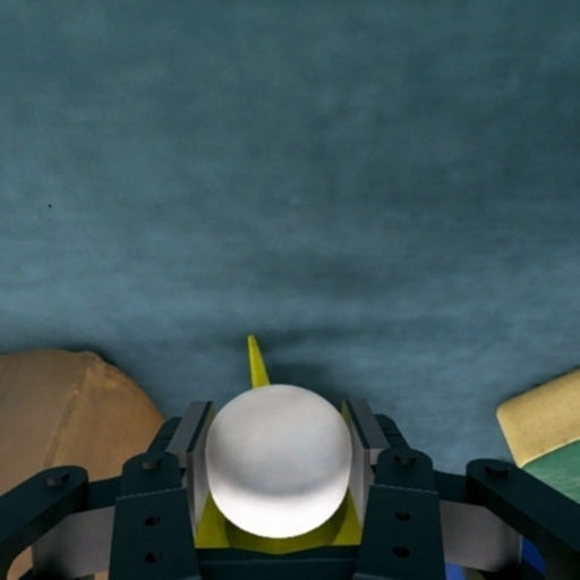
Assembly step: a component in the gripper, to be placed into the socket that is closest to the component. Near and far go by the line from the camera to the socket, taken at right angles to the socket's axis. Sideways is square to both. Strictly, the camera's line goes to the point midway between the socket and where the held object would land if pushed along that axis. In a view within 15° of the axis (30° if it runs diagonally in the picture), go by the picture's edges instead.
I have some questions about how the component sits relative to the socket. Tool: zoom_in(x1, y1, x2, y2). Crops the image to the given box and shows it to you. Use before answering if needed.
zoom_in(200, 330, 450, 580)
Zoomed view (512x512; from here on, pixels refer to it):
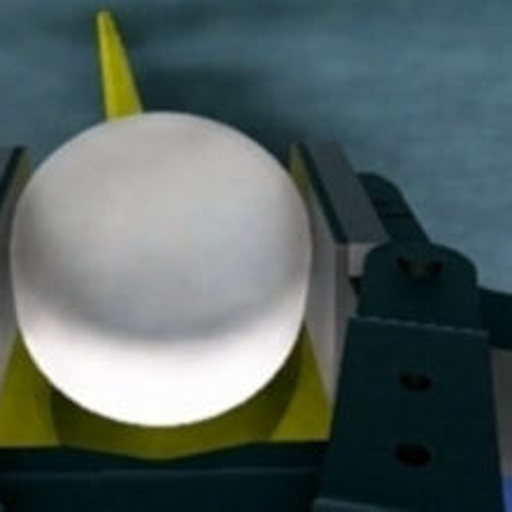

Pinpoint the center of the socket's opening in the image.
[165, 345]

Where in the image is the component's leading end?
[160, 280]

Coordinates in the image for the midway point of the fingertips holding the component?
[161, 219]

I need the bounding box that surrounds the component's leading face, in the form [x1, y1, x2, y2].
[16, 164, 304, 426]

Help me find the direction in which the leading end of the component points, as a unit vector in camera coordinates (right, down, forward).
[-0.02, 0.78, 0.62]

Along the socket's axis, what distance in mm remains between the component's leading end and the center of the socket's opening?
15.5 mm

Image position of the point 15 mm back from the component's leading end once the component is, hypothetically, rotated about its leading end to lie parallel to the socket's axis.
[134, 227]

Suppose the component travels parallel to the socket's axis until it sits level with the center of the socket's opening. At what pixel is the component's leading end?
[184, 328]

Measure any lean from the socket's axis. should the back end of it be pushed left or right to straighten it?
left

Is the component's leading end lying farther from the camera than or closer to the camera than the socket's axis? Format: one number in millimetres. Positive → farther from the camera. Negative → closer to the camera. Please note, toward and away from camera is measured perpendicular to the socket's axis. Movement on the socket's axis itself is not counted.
+0.8
